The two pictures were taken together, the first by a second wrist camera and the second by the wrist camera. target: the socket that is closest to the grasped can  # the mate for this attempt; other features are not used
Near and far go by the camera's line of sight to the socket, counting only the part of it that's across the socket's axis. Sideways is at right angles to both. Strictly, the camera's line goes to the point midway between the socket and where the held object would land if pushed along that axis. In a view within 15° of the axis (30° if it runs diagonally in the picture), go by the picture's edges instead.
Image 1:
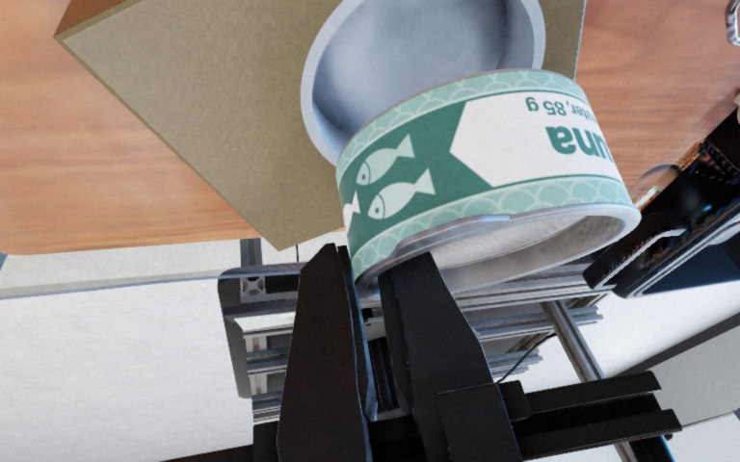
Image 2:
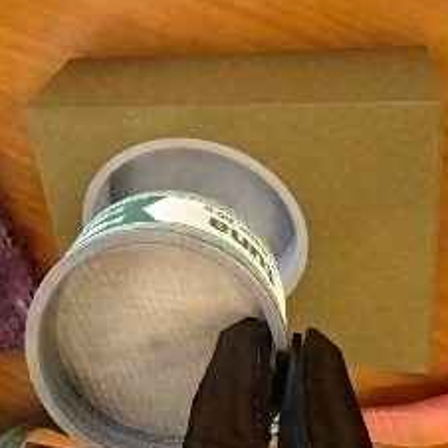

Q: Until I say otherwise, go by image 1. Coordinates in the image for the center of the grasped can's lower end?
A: [453, 152]

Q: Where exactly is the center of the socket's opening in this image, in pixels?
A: [423, 95]

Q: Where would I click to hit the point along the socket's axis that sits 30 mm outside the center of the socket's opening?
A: [457, 163]

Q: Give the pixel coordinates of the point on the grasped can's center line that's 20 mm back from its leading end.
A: [474, 221]

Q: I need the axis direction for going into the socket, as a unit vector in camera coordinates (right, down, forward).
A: [-0.22, -0.79, 0.58]

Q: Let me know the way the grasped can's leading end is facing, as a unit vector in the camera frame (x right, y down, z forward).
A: [-0.19, -0.92, 0.33]

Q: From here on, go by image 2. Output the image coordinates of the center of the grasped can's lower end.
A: [172, 294]

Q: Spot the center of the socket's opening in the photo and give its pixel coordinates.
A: [191, 238]

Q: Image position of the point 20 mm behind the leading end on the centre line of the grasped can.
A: [161, 332]

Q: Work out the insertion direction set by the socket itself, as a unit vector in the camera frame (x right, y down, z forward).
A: [0.20, -0.44, 0.88]

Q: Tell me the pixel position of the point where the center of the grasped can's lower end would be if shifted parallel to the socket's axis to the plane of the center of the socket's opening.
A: [190, 237]

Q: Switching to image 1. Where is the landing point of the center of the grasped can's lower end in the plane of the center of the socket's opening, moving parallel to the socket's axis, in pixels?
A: [425, 95]

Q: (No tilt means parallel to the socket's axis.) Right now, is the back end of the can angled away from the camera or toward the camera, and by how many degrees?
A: Away from the camera, 14 degrees

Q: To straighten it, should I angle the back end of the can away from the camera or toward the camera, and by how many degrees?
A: Toward the camera, 14 degrees

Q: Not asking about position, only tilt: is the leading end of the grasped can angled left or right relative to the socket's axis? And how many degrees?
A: 9° right

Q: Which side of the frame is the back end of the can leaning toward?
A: Left

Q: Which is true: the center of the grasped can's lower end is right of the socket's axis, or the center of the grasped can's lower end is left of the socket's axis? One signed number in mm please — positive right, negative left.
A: 0.4
